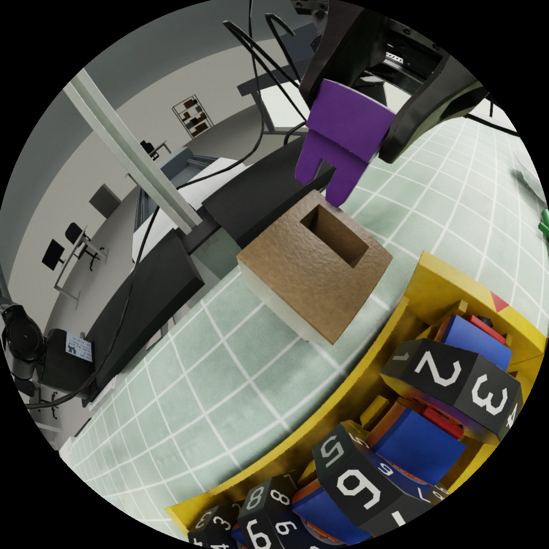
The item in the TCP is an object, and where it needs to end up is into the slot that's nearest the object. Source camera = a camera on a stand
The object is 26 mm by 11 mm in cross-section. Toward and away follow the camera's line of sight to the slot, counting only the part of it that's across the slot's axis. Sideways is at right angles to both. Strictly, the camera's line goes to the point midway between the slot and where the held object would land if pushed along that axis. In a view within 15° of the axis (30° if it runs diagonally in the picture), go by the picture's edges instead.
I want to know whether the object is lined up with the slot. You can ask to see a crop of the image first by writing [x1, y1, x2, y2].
[200, 50, 460, 310]
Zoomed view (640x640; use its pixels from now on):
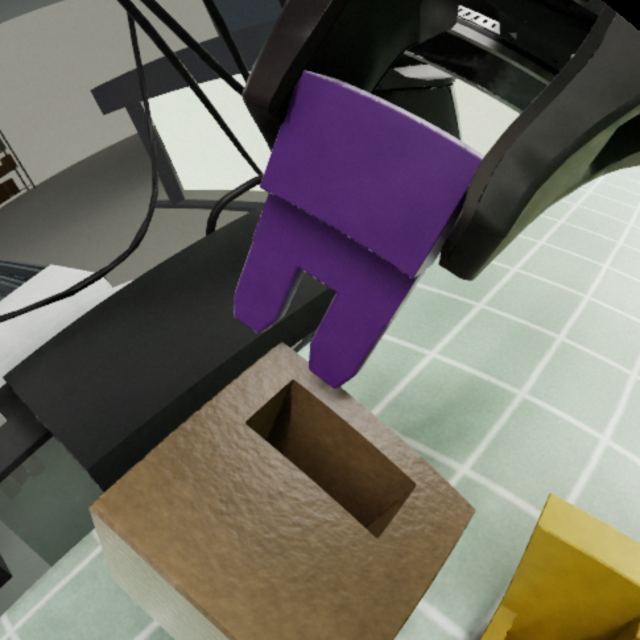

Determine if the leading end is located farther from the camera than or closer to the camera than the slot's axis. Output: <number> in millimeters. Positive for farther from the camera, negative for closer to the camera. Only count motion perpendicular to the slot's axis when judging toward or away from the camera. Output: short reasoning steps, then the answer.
Leading end at (287, 349), slot at (334, 453)
Gap along the axis ≈ 3.1 mm
Pushed straight in, it lands at (283, 359)
Its miss has a component of 58.2 px farther from the camera
Scale that way ≈ 4.3 px/mm
Offset = 58.2 / 4.3 = 13.5 mm
Answer: 13.5

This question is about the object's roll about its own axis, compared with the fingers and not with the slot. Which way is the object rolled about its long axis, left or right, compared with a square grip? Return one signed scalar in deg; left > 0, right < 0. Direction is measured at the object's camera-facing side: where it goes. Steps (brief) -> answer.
Across its leading end, its midline runs from (235, 314) to (340, 389)
Square in the fingers, that would run from (234, 314) to (340, 388)
So it's rolled about 1° left
Answer: 1

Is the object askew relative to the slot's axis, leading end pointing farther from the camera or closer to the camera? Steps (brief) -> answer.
If it were straight, the object would be seen about 44° from end-on
It's seen about 55° from end-on
Its tail end leans 55 - 44 = 11° farther from the camera, so its leading end points closer to the camera
Answer: closer

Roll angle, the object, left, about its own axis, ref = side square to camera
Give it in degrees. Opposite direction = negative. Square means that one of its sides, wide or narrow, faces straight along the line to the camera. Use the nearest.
17

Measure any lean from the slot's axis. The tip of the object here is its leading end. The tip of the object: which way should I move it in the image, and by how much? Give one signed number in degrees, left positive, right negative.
-3°

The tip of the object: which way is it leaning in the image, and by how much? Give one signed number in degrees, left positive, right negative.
3°

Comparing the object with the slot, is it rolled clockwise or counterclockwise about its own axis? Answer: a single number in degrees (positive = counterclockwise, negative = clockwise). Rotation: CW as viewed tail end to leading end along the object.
1
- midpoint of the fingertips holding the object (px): (371, 192)
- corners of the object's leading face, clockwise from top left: (229, 317), (241, 310), (344, 384), (335, 393)
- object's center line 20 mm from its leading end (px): (330, 259)
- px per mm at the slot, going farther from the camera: 4.7
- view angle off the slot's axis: 36°
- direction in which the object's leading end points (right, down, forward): [-0.20, 0.42, 0.88]
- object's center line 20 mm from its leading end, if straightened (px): (318, 267)
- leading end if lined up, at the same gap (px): (341, 444)
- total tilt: 12°
